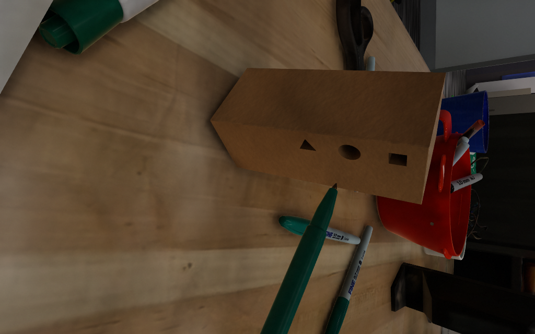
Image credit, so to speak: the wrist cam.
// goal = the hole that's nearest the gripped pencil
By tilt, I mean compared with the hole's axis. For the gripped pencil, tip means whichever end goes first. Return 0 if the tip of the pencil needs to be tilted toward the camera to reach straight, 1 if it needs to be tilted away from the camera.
1
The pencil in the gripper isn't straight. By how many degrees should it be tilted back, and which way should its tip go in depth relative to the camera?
6°, tip away from the camera
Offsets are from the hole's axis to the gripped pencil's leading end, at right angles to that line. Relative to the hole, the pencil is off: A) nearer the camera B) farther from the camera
A
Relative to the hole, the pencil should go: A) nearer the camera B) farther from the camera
B
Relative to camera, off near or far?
Near
